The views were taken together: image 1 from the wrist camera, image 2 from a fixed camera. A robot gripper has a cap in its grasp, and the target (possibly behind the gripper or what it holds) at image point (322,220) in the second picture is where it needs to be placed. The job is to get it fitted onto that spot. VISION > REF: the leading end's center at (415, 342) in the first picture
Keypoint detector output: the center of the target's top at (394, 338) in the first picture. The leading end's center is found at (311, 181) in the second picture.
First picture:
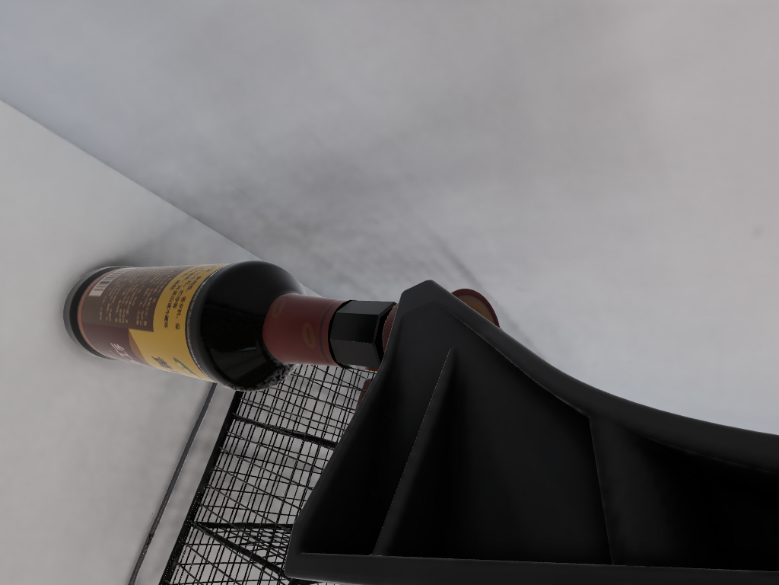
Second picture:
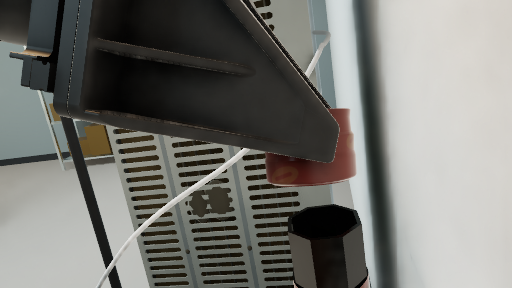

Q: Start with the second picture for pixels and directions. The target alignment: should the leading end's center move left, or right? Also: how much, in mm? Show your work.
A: Leading end at (311, 181), target at (322, 220)
Gap along the axis ≈ 13.0 mm
Pushed straight on, it lands at (315, 214)
Its miss has a component of 6.1 px left
Scale that way ≈ 2.81 px/mm
Offset = 6.1 / 2.81 = 2.2 mm
Answer: Right, 2.2 mm
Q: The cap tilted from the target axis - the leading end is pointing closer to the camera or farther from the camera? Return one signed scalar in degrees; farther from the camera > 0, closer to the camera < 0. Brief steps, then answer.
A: If it were straight, the cap would be seen about 68° from end-on
It's seen about 84° from end-on
Its back end leans 84 - 68 = 16° farther from the camera, so its leading end points closer to the camera
Answer: -16
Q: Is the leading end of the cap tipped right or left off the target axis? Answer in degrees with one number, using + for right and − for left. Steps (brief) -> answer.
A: Leading end at (311, 181)
10 mm back along its center line: (309, 153)
If it were straight, that would be at (308, 155)
The difference has a component of 1.3 px right
At about 2.84 px/mm, that's 1.3 / 2.84 = 0.5 mm
Its back end leans asin(0.5 / 10) = 3° that way, so its leading end points left
Answer: -3
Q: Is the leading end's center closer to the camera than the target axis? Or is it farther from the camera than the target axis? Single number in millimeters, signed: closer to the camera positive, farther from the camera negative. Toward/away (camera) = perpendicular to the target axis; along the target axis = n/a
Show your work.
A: The second picture: leading end at (311, 181), target at (322, 220)
The first picture: leading end at (415, 342), target at (394, 338)
Let g be the gap along the axis, d the offset away from the second picture's camera, and s the offset to the right in the second picture
s ≈ -2.2 mm
In the second picture it looks 14.1 mm out along the axis: 0.89 g + 0.46 d = 14.1
In the first picture it looks 7.1 mm out along the axis: 0.82 g - 0.56 d + 0.13 s = 7.1
Solving: g = 12.9 mm, d = 5.7 mm
Answer: -5.7
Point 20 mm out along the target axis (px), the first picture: (441, 342)
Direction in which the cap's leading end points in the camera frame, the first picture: [-0.64, 0.12, 0.76]
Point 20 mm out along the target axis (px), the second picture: (316, 167)
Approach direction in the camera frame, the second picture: [0.16, 0.95, 0.26]
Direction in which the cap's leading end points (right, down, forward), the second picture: [0.09, 1.00, 0.00]
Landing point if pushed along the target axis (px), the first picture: (384, 339)
